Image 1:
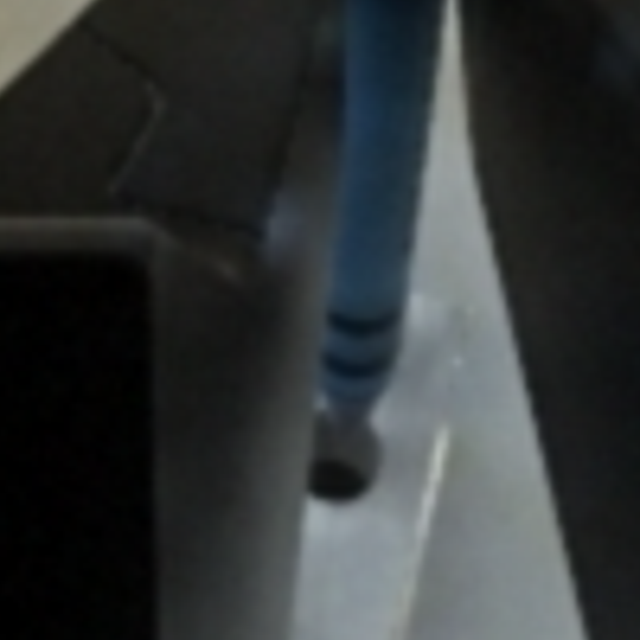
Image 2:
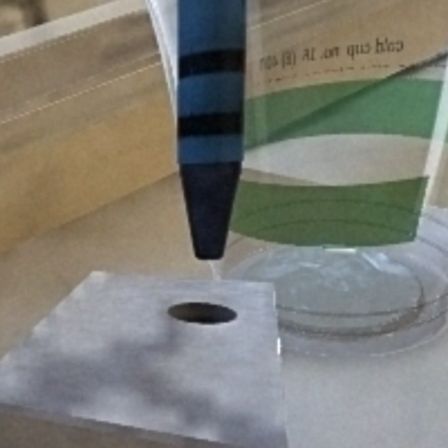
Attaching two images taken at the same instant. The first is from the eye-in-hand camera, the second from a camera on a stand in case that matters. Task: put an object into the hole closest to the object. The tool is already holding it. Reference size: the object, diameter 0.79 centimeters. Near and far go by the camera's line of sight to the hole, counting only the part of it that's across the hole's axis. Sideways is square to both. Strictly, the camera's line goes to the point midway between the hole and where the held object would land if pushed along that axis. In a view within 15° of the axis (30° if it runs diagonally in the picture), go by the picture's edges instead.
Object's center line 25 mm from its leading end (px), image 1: [361, 277]
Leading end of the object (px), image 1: [348, 418]
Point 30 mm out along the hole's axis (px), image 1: [353, 317]
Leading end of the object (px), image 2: [208, 259]
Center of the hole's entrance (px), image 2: [201, 312]

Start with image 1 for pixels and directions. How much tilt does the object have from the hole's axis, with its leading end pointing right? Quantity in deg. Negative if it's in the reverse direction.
1
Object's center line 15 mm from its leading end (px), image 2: [210, 142]
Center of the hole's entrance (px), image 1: [335, 454]
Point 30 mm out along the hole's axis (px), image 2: [210, 76]
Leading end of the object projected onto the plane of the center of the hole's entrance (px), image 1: [344, 447]
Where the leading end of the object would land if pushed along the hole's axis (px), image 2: [206, 311]

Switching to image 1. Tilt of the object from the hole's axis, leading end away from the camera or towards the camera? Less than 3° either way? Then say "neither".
Towards

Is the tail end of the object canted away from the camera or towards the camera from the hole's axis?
Away

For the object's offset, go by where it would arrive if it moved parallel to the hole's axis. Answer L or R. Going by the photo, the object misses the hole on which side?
R

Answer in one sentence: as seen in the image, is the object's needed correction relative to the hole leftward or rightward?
Its needed correction is leftward.
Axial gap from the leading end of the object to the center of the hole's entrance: 7.2 mm

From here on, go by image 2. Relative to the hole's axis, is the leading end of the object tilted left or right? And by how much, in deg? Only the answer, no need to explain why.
1° right
